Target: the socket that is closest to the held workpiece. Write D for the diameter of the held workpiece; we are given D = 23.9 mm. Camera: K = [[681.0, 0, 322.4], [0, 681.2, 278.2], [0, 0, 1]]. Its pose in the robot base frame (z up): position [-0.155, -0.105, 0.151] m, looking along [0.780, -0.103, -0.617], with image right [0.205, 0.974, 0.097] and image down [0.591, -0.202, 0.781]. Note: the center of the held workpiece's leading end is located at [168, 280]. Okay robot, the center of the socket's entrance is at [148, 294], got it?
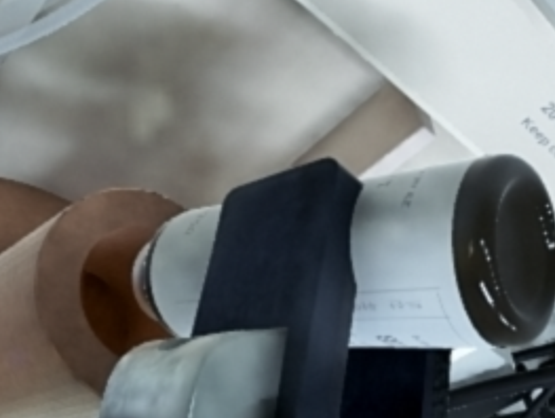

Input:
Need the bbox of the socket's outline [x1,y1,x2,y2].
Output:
[79, 225, 208, 366]

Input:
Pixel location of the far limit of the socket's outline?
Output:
[202, 272]

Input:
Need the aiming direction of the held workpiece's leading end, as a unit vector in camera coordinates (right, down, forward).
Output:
[-0.77, 0.05, 0.64]

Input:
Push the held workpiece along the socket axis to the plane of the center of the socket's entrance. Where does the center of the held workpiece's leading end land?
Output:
[133, 295]

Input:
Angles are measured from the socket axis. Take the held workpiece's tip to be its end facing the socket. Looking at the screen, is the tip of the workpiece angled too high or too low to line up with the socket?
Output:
Too high

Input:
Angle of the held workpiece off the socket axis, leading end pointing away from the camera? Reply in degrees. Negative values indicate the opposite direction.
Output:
-1.2

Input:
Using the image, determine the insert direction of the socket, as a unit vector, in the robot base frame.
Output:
[0.53, -0.79, -0.31]

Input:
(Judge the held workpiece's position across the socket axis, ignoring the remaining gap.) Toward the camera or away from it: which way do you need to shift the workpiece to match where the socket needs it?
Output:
Away

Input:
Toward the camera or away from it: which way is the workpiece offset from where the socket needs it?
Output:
Toward

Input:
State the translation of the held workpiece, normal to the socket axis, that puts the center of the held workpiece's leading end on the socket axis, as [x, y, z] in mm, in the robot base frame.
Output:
[2.3, 2.1, -1.3]

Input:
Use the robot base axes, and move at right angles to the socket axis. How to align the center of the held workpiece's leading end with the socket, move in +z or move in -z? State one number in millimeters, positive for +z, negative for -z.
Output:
-1.3
